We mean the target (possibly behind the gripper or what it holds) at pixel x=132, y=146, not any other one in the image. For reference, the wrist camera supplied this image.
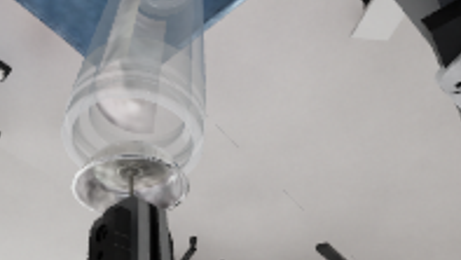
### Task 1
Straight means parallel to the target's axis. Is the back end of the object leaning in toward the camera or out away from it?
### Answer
away
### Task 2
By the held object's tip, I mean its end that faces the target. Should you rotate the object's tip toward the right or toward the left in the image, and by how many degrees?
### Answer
Toward the right, 6°
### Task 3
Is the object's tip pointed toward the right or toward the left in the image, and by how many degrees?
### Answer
Toward the left, 6°
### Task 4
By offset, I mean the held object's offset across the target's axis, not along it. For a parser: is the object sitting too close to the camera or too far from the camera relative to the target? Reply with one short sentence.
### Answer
It is too far from the camera.
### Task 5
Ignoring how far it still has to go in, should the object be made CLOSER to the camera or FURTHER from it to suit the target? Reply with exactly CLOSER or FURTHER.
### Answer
CLOSER
